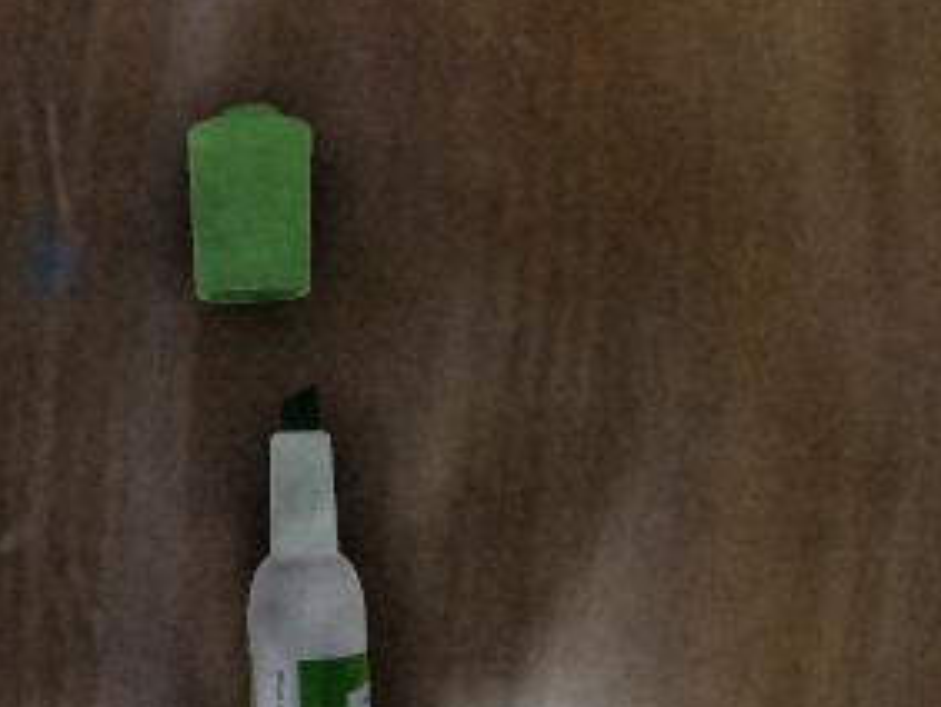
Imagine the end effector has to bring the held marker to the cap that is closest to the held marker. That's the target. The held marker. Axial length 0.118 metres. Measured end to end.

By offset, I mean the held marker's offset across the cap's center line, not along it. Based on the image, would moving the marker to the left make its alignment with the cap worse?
No

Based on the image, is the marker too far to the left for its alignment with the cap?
No
